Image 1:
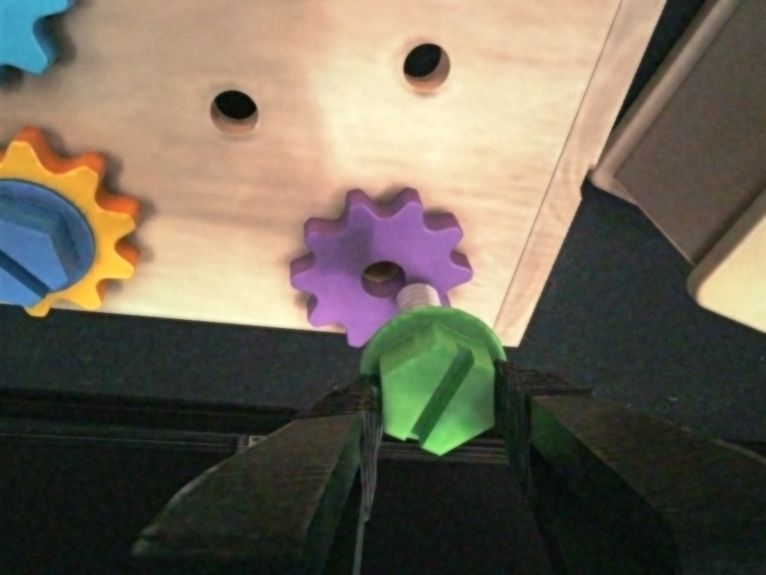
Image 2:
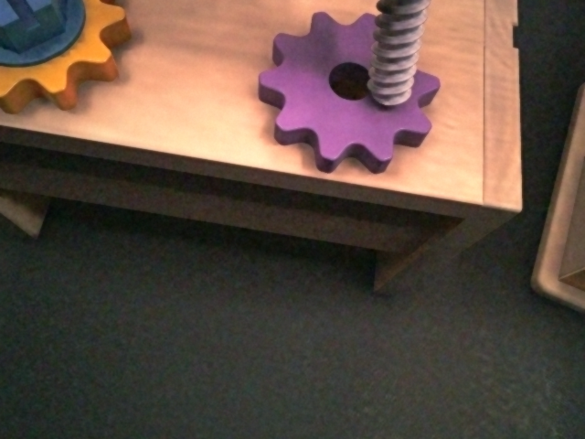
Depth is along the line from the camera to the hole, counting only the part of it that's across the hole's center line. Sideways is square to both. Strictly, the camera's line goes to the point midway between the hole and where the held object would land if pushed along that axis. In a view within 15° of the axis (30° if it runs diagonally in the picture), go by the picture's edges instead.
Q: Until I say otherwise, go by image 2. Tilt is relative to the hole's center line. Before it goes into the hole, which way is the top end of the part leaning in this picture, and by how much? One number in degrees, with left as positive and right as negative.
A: 11°
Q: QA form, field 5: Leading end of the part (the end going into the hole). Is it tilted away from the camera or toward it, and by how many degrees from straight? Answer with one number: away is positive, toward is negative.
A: -12°
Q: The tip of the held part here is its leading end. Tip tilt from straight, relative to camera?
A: 12° toward the camera.
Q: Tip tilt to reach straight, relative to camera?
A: 12° away from the camera.
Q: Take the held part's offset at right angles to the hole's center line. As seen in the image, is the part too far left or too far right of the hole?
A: Too far right
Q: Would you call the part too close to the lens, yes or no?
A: Yes
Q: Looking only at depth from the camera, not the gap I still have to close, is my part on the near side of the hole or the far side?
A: It's on the near side.
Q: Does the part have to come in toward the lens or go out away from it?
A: out
